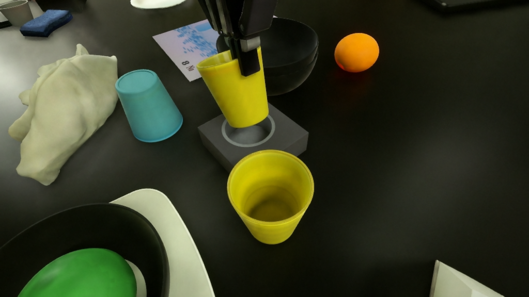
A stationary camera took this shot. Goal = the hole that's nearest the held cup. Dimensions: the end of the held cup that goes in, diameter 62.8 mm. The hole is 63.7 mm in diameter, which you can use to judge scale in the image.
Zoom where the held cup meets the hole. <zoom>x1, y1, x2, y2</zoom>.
<zoom>200, 40, 330, 170</zoom>
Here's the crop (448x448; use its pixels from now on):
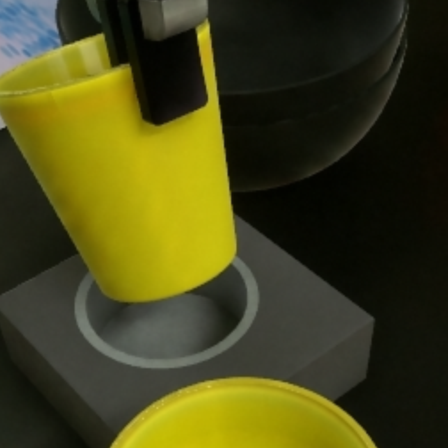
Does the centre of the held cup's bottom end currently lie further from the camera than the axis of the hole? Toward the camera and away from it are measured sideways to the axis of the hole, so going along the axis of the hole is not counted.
Yes
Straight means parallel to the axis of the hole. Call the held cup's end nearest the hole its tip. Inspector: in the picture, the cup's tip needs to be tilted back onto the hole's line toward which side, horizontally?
Left
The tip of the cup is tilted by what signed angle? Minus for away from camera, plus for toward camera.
+20°
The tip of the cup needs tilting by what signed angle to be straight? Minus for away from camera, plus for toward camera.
-20°
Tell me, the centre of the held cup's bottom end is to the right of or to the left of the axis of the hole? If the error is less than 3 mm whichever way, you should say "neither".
neither
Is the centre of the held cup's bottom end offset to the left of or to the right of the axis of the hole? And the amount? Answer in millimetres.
2.3 mm right
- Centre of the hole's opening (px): (166, 298)
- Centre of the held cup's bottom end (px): (169, 268)
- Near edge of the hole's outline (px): (173, 358)
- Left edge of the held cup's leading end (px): (101, 288)
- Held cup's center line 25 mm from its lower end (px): (149, 209)
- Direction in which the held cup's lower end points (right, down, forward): [0.26, 0.82, 0.51]
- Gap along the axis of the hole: 11.0 mm
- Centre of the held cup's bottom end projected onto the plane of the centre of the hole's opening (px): (171, 288)
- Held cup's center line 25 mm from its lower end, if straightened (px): (163, 218)
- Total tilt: 23°
